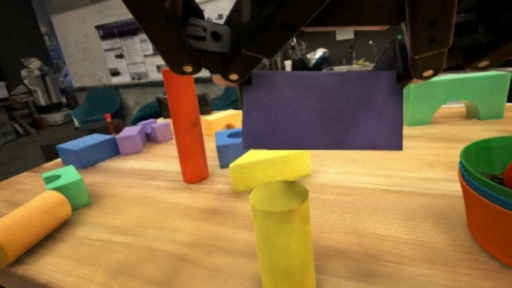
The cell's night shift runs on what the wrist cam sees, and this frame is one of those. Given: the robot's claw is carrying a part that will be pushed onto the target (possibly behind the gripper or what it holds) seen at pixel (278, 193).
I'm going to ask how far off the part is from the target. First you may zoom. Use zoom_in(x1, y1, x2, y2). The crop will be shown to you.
zoom_in(190, 38, 440, 288)
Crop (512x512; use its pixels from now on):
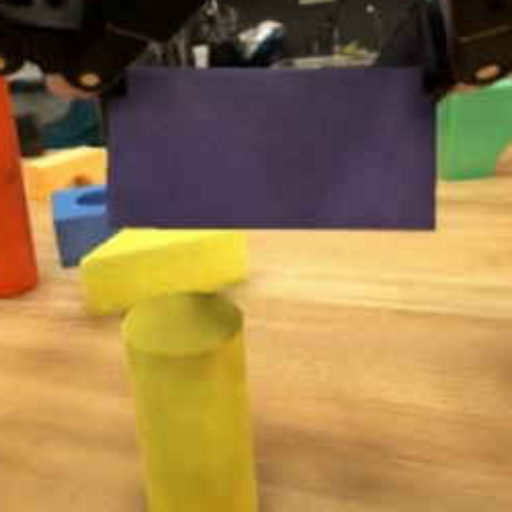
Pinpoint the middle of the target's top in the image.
(182, 319)
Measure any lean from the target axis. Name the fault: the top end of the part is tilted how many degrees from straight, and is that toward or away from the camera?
20.6 degrees away from the camera
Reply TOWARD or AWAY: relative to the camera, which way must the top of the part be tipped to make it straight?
TOWARD
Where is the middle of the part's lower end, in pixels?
(243, 228)
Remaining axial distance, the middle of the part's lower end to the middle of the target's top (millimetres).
28.1 mm
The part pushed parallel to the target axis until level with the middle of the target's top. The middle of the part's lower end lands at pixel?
(248, 312)
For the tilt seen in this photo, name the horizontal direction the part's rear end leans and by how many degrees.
Right, 5.1°
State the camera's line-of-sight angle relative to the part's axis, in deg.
89.1°
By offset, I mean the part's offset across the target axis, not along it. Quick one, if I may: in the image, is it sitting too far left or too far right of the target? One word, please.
right
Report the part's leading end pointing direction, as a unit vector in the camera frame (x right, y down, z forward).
[0.00, 1.00, 0.00]
